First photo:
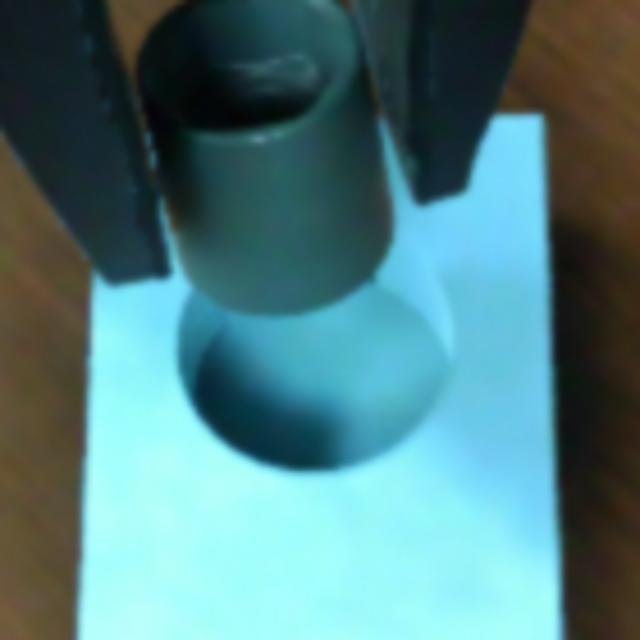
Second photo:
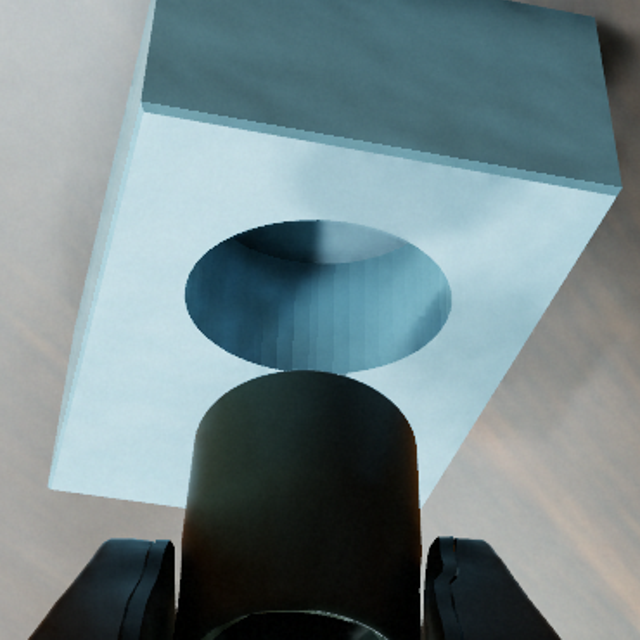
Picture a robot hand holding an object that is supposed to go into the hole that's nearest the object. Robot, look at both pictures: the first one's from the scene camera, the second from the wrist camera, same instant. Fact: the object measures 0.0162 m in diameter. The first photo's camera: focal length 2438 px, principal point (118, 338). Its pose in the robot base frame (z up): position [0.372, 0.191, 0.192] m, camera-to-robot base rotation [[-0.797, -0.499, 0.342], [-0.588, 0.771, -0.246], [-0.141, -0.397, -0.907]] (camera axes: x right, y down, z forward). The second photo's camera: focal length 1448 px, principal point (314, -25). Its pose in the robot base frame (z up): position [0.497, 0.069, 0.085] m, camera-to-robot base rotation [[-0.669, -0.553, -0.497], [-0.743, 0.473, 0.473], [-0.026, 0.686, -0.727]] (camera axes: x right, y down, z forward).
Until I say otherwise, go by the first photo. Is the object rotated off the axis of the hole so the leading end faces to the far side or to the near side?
near side
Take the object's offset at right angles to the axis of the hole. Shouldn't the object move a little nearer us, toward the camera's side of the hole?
Yes
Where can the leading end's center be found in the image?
(285, 236)
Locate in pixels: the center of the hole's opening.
(313, 341)
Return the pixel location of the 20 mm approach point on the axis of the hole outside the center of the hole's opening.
(294, 228)
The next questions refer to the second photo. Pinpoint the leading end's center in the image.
(305, 448)
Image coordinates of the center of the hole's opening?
(317, 302)
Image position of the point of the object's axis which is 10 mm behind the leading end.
(301, 563)
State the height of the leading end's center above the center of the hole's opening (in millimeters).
14.1
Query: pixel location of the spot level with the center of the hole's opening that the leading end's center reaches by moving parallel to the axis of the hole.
(311, 284)
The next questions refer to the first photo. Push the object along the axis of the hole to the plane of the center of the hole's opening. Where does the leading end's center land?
(299, 315)
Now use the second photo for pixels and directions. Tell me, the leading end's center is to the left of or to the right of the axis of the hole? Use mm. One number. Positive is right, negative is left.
-0.6
